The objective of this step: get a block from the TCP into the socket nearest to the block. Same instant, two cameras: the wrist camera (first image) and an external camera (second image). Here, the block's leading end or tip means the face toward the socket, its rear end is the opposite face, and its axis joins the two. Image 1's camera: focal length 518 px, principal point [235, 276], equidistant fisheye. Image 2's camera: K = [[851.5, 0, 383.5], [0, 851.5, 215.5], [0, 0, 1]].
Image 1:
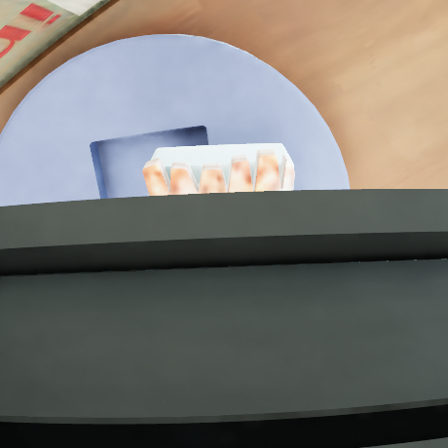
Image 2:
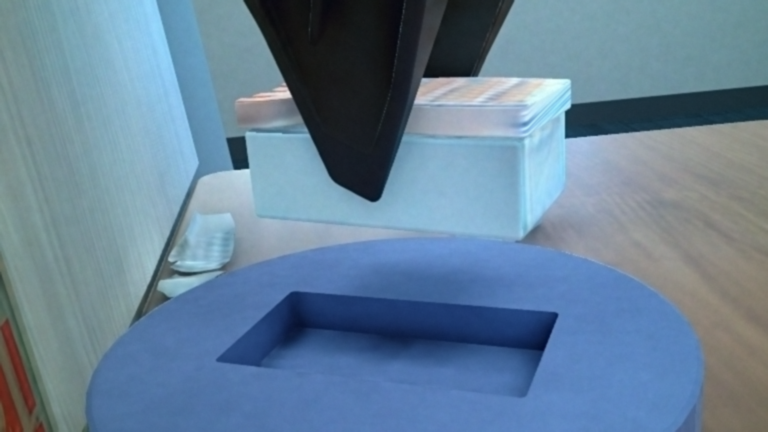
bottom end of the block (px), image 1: [223, 251]
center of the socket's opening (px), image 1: [163, 230]
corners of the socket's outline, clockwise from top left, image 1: [88, 142], [206, 124], [230, 309], [128, 320]
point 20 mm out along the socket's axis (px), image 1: [157, 253]
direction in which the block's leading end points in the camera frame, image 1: [-0.04, -0.46, 0.89]
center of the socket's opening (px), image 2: [390, 336]
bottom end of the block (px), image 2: [410, 205]
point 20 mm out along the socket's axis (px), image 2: [384, 255]
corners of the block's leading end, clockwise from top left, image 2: [253, 218], [326, 176], [566, 191], [523, 242]
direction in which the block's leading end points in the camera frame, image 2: [0.07, 0.95, 0.32]
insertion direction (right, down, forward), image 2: [0.08, 0.95, 0.31]
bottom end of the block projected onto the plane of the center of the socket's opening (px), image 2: [417, 299]
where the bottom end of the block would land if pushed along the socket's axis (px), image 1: [221, 221]
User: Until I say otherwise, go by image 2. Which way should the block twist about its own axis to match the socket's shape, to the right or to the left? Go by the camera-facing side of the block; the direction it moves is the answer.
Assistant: right
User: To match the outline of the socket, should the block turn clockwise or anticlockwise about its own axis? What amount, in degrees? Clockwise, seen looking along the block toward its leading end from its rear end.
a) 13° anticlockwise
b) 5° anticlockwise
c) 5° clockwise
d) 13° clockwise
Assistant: b
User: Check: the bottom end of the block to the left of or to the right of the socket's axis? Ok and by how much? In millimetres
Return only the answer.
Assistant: right, 7 mm
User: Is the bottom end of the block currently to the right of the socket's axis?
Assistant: yes
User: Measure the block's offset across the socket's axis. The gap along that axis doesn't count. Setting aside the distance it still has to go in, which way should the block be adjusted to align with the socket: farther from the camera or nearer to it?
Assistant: Nearer
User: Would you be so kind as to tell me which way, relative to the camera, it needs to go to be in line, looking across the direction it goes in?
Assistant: Toward the camera
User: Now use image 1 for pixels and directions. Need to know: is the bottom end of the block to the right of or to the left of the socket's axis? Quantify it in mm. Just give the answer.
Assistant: right, 20 mm
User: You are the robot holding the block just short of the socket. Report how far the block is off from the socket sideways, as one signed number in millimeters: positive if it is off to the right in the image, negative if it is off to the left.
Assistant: +20 mm
